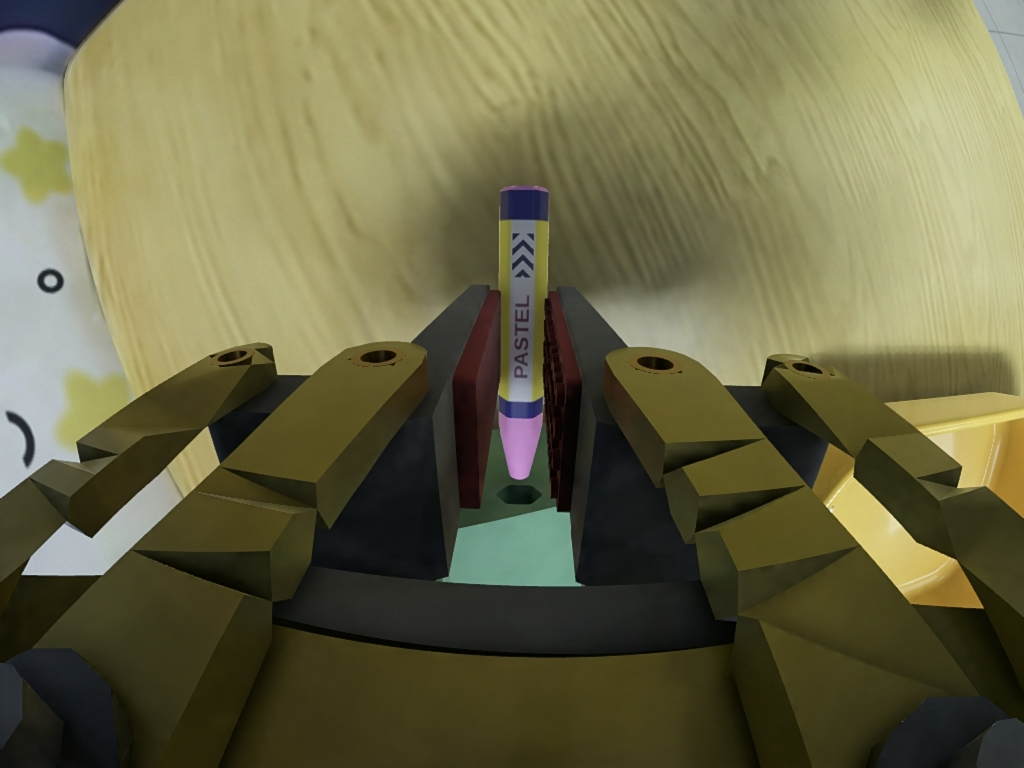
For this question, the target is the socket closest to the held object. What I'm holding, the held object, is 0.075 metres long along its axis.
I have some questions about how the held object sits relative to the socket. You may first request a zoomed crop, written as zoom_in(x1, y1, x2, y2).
zoom_in(370, 290, 620, 540)
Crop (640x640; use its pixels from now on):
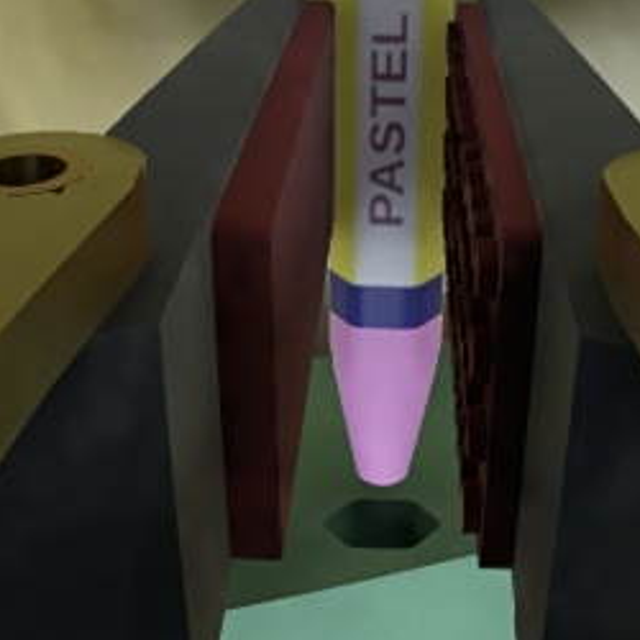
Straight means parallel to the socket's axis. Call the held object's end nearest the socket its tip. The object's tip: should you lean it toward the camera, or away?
toward
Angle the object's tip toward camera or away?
toward
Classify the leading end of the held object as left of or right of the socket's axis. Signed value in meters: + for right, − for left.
0.000
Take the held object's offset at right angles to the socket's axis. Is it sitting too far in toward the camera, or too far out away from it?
Too far out away from it
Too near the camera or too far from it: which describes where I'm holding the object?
Too far from it.
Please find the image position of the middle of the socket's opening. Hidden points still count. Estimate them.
(382, 523)
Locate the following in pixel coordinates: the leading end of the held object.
(382, 476)
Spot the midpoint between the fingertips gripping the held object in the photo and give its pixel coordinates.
(389, 114)
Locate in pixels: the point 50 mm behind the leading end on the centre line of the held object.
(391, 4)
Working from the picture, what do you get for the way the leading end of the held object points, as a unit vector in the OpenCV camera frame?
[-0.01, 0.95, 0.31]
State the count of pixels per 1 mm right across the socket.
9.4
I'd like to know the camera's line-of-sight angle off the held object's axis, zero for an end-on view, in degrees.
60 deg
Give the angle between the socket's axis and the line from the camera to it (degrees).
62 deg
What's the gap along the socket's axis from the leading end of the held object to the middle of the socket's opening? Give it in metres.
0.004 m
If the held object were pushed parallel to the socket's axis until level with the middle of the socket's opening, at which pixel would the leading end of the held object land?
(381, 510)
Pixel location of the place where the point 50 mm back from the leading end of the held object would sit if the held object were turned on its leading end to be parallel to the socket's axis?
(384, 1)
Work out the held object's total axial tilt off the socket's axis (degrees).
4 deg
